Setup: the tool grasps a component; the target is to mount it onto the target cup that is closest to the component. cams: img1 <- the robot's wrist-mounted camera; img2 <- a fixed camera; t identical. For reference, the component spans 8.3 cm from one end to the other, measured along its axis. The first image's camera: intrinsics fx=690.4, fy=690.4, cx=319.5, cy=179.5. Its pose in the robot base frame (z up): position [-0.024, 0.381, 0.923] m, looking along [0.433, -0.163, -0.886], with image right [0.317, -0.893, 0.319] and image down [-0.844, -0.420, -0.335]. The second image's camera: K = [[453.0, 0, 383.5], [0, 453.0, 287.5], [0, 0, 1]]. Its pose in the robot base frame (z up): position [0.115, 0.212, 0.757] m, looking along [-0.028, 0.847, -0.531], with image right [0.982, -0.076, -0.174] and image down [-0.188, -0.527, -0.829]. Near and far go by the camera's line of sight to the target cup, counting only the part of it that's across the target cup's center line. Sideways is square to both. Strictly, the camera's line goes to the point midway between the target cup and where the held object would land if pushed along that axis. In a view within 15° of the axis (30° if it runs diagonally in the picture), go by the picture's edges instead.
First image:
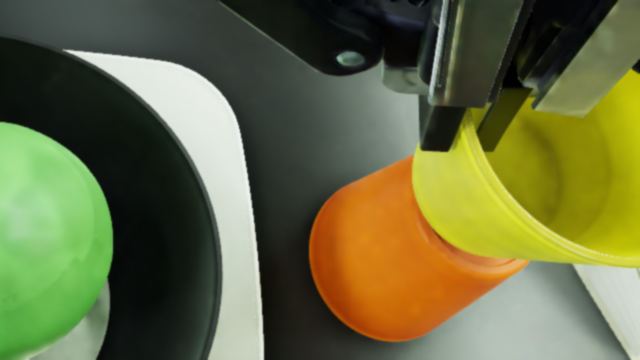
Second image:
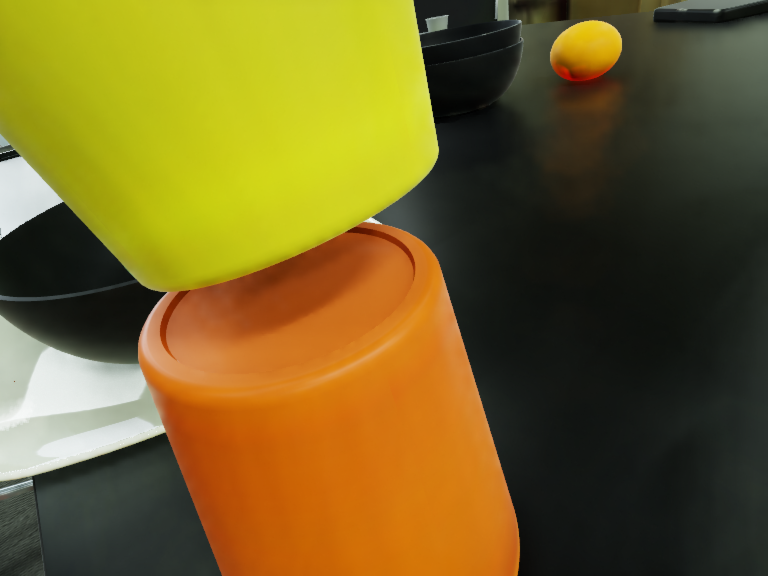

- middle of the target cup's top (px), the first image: (480, 204)
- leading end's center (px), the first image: (486, 179)
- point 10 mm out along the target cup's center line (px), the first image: (496, 195)
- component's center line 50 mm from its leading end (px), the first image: (554, 139)
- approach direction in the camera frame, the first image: [-0.32, 0.34, 0.89]
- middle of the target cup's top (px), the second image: (289, 283)
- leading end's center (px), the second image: (294, 212)
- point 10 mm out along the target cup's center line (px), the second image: (273, 234)
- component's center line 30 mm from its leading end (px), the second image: (208, 33)
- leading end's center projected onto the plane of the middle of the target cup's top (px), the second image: (310, 265)
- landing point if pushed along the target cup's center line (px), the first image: (470, 189)
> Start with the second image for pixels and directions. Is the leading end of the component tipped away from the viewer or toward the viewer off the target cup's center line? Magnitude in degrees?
toward, 9°
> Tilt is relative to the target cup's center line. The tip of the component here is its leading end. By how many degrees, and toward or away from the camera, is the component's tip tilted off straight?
9 degrees, toward the camera.
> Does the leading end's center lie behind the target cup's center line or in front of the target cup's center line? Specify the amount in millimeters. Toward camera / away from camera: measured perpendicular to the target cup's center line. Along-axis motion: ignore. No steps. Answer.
behind, 4 mm
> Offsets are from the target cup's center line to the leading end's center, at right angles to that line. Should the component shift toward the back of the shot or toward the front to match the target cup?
Toward the front
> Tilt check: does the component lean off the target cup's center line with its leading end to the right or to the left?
right
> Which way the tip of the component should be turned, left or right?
It should be turned to the left.
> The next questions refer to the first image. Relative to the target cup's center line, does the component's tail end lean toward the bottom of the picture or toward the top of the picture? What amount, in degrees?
down, 1°
